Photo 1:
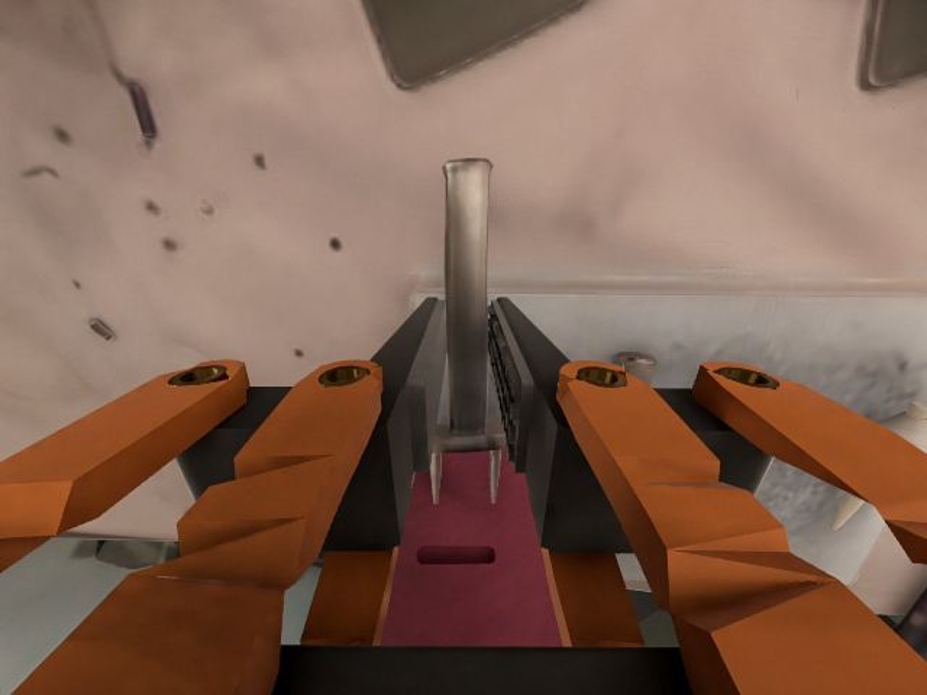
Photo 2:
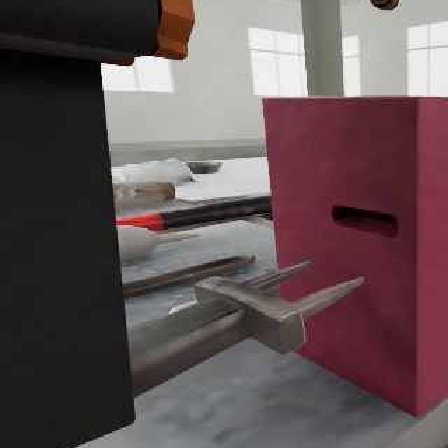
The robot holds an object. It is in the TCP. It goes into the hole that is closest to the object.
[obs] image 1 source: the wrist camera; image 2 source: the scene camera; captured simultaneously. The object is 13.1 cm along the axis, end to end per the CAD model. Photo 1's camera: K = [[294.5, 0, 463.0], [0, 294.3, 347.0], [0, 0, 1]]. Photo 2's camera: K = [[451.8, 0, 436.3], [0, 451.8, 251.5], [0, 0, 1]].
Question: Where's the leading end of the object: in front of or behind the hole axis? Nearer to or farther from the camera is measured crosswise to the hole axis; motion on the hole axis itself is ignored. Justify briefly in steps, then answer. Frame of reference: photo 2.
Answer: Photo 2: leading end at (335, 270), hole at (363, 219)
Photo 1: leading end at (464, 502), hole at (456, 555)
Let g be the gap along the axis, d the offset away from photo 2's camera, and s the offset downward in photo 2
s ≈ 13.2 mm
In photo 2 it looks 12.3 mm out along the axis: 0.75 g + 0.66 d - 0.04 s = 12.3
In photo 1 it looks 3.7 mm across the axis (right is positive): 0.94 d - 0.33 s = 3.7
Solving: g = 9.6 mm, d = 8.6 mm
Answer: behind
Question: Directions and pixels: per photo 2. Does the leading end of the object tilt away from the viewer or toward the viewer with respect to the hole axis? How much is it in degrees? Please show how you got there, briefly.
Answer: If it were straight, the object would be seen about 54° from end-on
It's seen about 56° from end-on
Its rear end leans 56 - 54 = 2° away from the viewer, so its leading end points toward the viewer
Answer: toward, 2°
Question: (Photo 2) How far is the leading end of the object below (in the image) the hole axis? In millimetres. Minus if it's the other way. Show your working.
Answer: Leading end at (335, 270), hole at (363, 219)
Gap along the axis ≈ 9.6 mm
Pushed straight in, it lands at (358, 263)
Its miss has a component of 40.3 px toward the bottom of the picture
Scale that way ≈ 3.06 px/mm
Offset = 40.3 / 3.06 = 13.2 mm
Answer: 13.2
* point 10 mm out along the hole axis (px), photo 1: (455, 535)
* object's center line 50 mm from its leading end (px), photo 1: (464, 390)
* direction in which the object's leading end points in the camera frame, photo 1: [0.00, 0.98, 0.19]
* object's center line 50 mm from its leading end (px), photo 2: (175, 348)
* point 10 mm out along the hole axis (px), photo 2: (338, 225)
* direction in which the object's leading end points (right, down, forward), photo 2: [0.60, -0.34, 0.72]
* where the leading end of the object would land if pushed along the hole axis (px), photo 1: (464, 520)
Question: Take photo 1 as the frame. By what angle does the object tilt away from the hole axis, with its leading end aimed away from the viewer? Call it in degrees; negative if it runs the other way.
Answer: -7
